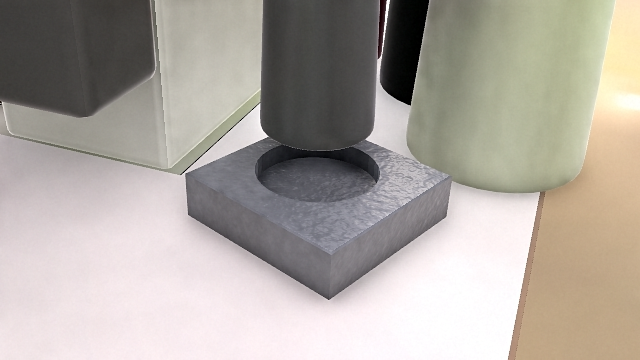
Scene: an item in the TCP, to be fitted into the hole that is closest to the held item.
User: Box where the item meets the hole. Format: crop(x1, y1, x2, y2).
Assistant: crop(130, 10, 440, 320)
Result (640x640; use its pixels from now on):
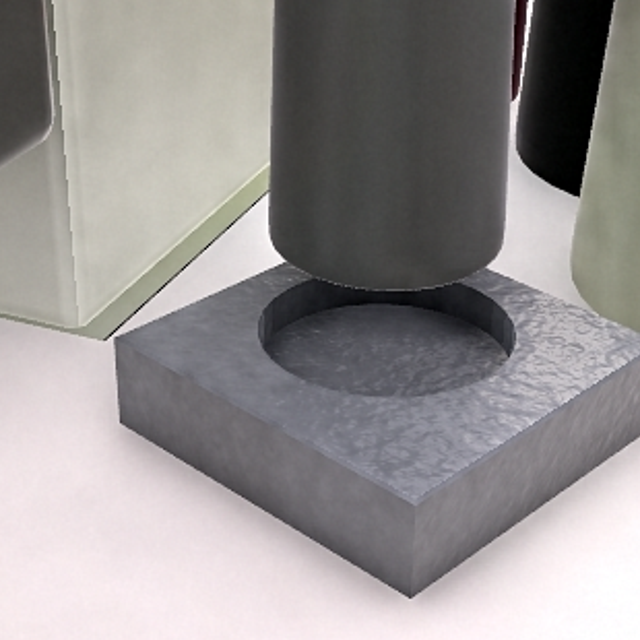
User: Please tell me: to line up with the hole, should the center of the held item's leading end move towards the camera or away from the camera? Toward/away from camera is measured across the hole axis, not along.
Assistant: Towards
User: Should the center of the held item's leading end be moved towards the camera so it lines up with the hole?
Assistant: Yes
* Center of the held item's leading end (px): [386, 237]
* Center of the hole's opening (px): [387, 328]
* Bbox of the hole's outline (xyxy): [257, 269, 515, 397]
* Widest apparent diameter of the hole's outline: 259 px
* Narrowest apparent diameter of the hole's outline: 127 px
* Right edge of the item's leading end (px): [502, 242]
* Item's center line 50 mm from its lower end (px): [392, 54]
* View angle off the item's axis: 63.4 degrees
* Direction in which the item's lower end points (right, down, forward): [-0.03, 0.86, 0.51]
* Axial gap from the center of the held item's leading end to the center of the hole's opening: 17.0 mm
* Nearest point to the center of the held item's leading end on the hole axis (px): [389, 269]
